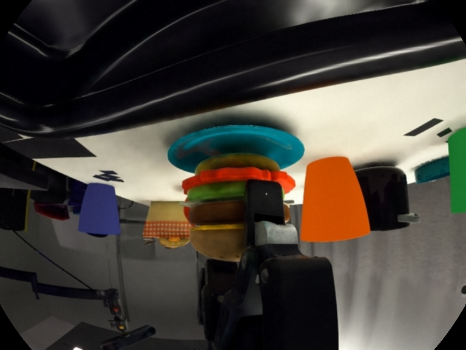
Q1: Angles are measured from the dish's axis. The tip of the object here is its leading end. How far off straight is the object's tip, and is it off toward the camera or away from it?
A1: 5°, away from the camera
